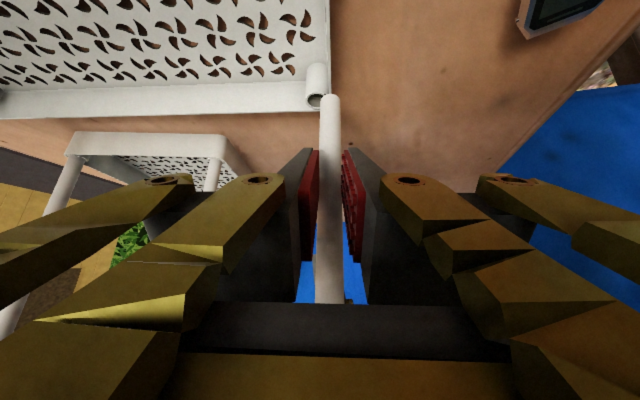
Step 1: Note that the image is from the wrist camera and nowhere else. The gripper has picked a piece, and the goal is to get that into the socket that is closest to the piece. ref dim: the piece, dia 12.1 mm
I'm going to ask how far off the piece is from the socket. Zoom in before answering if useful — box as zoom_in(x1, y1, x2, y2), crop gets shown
zoom_in(270, 40, 390, 160)
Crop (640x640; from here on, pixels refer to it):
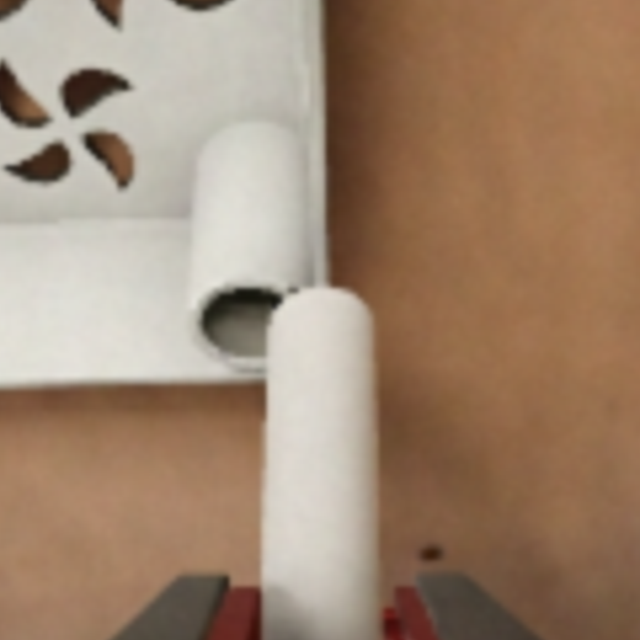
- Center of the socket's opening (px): (251, 327)
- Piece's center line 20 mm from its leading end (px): (320, 466)
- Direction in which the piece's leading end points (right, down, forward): [0.02, -0.92, 0.39]
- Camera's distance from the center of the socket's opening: 16.0 cm
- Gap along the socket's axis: 8 mm

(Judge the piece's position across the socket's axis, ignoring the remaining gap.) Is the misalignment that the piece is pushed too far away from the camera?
No

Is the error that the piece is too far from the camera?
No

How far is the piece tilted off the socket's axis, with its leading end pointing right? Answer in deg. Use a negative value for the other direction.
0

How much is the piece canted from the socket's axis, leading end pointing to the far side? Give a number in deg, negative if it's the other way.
5

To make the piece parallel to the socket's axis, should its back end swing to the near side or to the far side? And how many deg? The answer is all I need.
5° to the far side

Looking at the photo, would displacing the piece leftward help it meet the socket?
Yes

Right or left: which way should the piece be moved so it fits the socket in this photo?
left
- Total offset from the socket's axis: 13 mm
